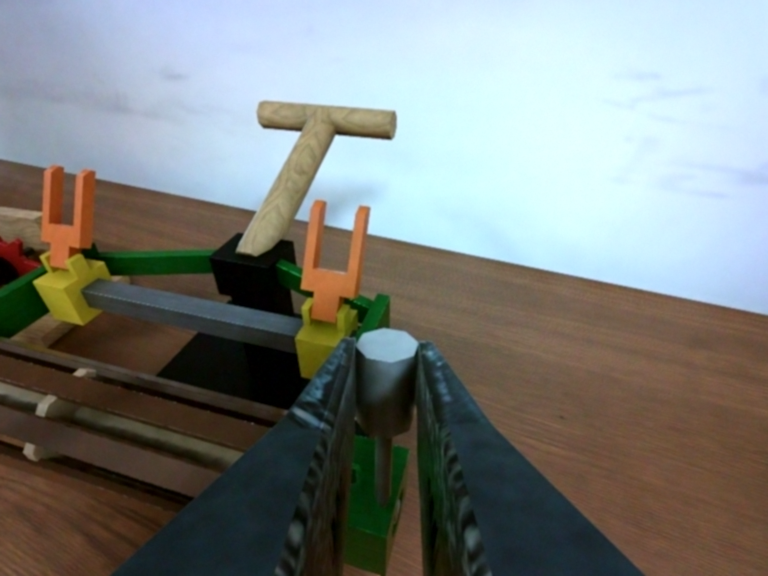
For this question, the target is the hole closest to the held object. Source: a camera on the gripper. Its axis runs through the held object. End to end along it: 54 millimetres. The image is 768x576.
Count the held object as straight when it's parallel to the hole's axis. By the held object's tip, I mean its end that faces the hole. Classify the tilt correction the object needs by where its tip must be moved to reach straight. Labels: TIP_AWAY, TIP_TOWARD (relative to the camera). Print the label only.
TIP_AWAY
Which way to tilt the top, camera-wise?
Toward the camera.
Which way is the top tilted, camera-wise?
Away from the camera.
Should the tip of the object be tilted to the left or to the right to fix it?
The tip should be tilted to the right.
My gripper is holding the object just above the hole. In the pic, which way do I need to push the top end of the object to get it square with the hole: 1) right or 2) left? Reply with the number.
2
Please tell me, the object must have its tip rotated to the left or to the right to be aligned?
To the right.
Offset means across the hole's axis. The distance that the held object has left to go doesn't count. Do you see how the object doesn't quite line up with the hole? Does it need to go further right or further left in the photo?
It needs to go further left.
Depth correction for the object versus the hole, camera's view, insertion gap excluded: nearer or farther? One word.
farther
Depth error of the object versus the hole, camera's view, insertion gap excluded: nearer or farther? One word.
nearer
